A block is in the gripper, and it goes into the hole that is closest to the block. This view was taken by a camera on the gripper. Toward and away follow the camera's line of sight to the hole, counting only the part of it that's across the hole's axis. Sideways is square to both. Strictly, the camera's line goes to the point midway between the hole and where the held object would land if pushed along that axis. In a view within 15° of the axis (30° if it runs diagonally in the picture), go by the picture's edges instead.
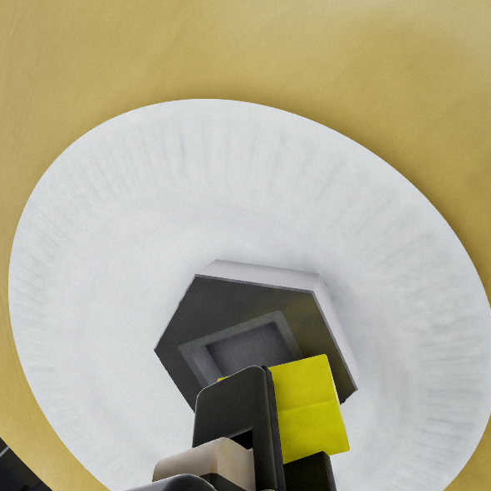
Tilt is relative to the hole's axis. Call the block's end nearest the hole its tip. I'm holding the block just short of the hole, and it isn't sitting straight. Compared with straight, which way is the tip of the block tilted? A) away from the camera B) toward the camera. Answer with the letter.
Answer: B

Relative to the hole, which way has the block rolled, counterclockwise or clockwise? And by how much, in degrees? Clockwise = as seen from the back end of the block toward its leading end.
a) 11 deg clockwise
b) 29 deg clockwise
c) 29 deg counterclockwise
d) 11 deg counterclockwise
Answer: a

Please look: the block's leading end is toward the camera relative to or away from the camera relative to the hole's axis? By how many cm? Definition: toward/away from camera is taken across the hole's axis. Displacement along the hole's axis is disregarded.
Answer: 0.6 cm toward

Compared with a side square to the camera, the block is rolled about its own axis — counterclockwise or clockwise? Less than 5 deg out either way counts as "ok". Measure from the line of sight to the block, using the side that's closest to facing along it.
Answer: Counterclockwise

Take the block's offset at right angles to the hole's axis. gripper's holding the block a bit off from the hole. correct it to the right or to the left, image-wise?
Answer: to the left

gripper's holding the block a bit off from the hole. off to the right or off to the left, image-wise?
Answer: to the right

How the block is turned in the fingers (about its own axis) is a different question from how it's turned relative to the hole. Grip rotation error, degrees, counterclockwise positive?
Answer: -15°

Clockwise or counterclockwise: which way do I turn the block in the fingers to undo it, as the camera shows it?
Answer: counterclockwise

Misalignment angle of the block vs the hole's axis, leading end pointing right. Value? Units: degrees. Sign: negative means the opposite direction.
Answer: -18

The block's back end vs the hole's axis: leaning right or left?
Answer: Right

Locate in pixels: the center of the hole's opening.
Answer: [247, 371]

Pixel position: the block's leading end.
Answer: [282, 394]

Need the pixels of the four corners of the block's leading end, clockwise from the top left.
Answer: [216, 377], [325, 352], [340, 407], [247, 427]

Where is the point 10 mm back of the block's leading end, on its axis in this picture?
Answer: [284, 420]

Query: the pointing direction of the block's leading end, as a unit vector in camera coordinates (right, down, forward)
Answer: [-0.06, -0.52, 0.85]

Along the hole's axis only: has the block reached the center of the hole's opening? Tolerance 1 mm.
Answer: No

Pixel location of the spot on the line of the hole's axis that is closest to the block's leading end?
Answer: [238, 390]

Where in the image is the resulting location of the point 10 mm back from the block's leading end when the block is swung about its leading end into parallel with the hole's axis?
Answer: [275, 415]

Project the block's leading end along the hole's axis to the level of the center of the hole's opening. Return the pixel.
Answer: [289, 375]
